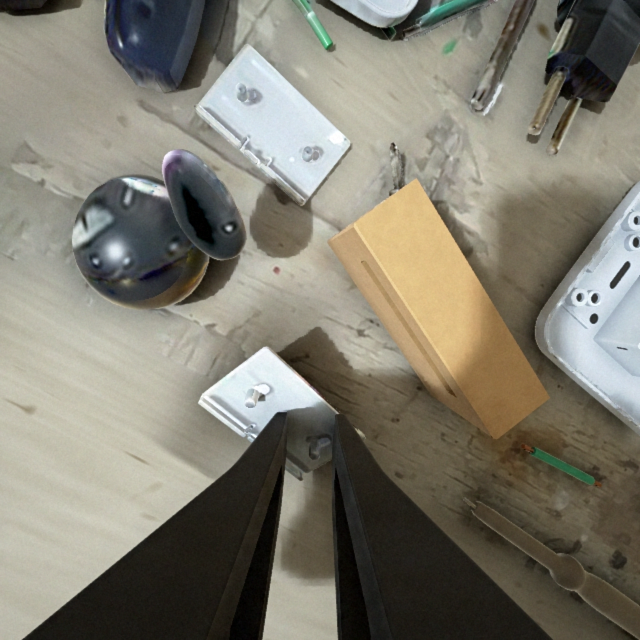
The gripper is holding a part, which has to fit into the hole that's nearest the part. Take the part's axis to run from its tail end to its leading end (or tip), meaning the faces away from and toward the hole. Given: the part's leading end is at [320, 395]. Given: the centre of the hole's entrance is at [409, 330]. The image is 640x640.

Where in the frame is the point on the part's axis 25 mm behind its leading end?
[258, 437]
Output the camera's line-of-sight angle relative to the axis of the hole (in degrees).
77°
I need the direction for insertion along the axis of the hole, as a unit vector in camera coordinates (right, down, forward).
[0.81, -0.59, 0.06]
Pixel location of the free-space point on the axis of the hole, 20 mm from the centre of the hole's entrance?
[352, 373]
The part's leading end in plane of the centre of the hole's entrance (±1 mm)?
no
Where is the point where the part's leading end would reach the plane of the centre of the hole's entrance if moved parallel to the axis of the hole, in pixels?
[406, 331]
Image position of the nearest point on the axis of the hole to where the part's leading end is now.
[320, 397]
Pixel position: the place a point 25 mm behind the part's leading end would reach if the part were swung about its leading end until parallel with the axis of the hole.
[248, 449]
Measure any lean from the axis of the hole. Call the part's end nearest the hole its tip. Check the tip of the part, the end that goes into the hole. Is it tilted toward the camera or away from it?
Toward the camera
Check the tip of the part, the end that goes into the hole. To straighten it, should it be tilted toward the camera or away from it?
Away from it
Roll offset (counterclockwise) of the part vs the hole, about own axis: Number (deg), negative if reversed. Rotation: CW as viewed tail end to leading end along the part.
-12
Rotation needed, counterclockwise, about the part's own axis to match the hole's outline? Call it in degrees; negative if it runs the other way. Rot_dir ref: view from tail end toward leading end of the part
12
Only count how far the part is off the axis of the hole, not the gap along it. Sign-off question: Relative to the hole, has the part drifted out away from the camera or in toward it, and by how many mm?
Out away from the camera, 3.2 mm
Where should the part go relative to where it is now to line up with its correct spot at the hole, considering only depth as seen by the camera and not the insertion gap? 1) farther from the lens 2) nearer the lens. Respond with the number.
2
